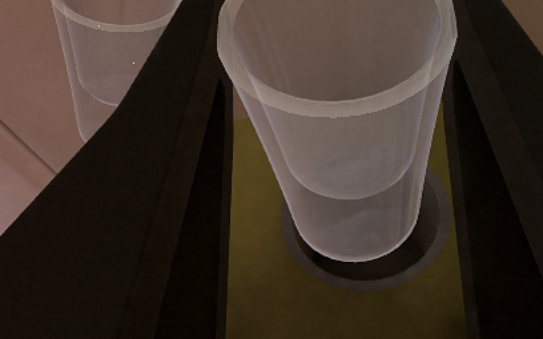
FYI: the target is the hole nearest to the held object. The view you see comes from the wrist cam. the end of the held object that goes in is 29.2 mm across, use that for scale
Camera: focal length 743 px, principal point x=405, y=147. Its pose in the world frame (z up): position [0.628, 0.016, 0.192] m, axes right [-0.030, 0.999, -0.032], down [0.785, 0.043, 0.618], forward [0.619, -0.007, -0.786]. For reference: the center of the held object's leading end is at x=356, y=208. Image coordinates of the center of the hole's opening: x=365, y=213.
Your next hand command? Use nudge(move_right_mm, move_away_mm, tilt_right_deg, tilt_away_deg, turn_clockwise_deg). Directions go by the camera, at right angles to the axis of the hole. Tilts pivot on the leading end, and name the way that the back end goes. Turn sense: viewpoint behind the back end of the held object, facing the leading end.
nudge(1.8, 2.7, 1, 0, 0)
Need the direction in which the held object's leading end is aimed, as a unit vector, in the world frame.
[0.96, 0.02, -0.27]
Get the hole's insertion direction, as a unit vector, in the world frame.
[0.96, 0.00, -0.28]
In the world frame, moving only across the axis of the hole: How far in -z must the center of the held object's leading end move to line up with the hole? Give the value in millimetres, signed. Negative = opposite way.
+2.8
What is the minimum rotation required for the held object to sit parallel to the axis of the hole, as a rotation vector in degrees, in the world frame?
[0, 0, -1]
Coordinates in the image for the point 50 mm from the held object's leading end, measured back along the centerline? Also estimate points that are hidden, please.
x=337, y=22
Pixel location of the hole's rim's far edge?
x=362, y=153
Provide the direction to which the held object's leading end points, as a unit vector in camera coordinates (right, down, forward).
[0.00, 0.59, 0.81]
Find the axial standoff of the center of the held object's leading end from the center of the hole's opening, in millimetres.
6.6 mm
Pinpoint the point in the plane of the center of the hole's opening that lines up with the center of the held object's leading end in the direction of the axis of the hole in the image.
x=357, y=225
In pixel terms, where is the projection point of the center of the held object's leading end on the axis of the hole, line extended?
x=365, y=195
